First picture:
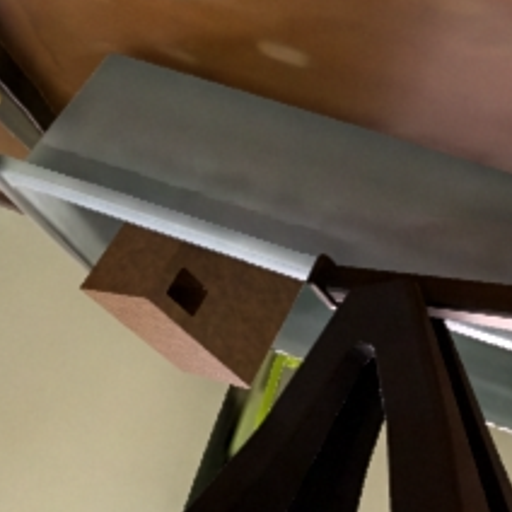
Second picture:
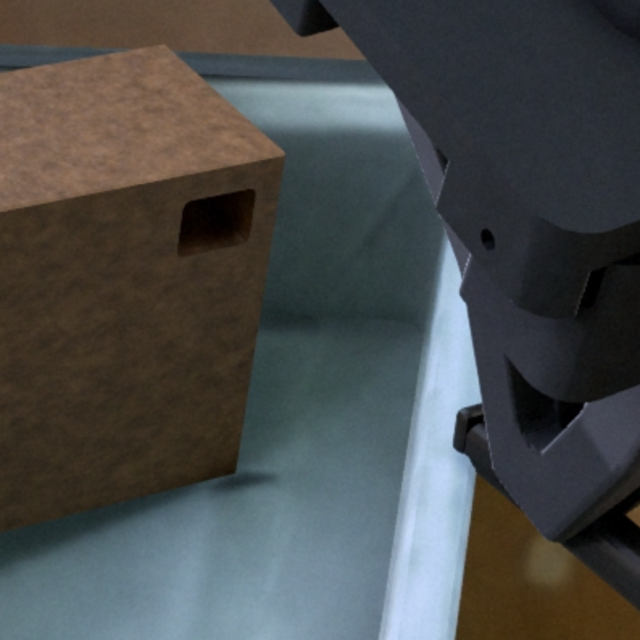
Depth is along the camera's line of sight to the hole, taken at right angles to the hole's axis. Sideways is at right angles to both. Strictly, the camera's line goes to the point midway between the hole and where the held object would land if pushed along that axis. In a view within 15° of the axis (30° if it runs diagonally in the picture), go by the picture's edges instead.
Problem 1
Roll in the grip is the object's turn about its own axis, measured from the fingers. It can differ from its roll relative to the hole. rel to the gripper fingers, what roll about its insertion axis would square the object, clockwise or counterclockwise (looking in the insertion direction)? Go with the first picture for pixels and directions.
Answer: counterclockwise

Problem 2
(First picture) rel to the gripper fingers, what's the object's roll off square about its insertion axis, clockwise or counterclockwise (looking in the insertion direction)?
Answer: clockwise

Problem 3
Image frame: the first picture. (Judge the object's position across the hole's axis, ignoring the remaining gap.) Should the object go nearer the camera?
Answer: No

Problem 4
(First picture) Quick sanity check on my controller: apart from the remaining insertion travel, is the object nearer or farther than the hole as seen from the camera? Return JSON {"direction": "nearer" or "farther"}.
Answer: {"direction": "nearer"}

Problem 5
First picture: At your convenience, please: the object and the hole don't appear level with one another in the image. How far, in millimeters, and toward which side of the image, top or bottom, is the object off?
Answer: Toward the top, 6.4 mm

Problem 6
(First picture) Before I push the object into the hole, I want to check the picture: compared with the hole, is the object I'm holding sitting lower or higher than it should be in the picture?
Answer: higher

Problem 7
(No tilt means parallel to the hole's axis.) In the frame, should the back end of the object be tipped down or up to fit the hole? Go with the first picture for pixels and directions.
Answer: up

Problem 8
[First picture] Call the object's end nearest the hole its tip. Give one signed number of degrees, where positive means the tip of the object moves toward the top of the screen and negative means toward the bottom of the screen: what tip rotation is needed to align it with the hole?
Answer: -2

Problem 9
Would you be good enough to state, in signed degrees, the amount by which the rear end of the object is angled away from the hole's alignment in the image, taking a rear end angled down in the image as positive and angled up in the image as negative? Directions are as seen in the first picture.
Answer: +2°

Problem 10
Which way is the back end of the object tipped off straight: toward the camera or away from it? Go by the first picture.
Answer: The back end is tipped toward the camera.

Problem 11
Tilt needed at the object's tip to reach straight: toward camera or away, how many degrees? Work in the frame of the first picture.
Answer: Toward, 2°
